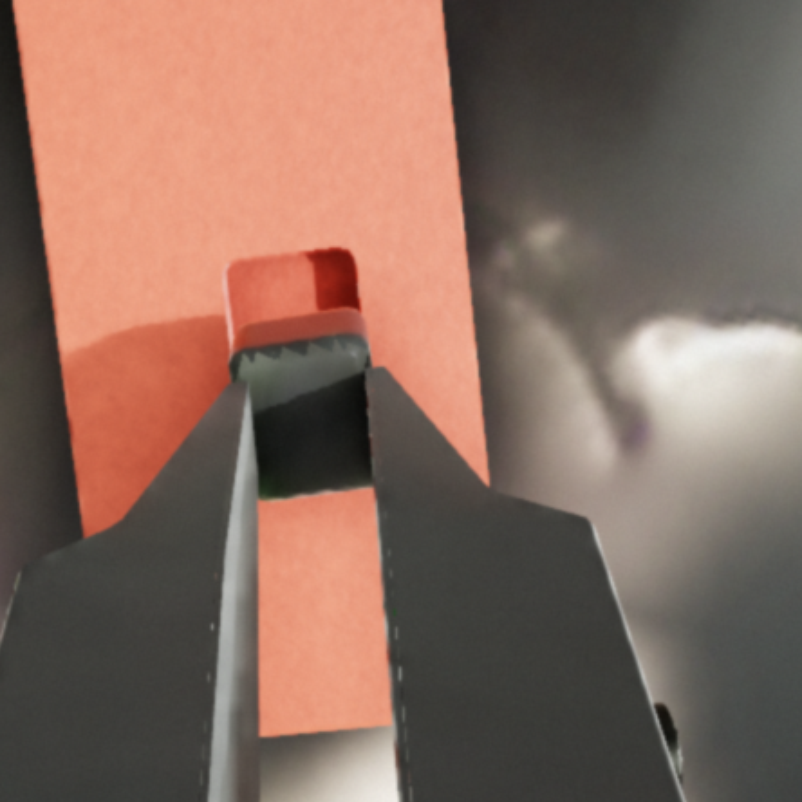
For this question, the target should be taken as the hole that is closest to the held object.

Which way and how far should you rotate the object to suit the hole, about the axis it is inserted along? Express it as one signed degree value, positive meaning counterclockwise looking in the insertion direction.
-3°
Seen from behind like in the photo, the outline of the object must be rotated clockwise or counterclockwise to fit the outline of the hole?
clockwise
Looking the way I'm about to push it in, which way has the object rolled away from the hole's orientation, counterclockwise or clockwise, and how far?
Counterclockwise, 3°.
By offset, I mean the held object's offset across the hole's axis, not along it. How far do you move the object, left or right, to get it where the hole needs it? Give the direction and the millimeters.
1.6 mm left
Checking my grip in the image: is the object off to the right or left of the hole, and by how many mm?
Right, 1.6 mm
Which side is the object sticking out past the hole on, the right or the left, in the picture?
right
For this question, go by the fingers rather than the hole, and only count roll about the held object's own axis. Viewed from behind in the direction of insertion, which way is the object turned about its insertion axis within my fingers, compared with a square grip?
Anticlockwise
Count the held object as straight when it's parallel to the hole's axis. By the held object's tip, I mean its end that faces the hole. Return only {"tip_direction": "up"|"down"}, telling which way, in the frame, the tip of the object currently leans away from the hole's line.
{"tip_direction": "up"}
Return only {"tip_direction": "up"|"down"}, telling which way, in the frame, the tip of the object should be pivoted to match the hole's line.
{"tip_direction": "down"}
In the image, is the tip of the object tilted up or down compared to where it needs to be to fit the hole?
up
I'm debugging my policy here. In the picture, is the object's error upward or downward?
Downward
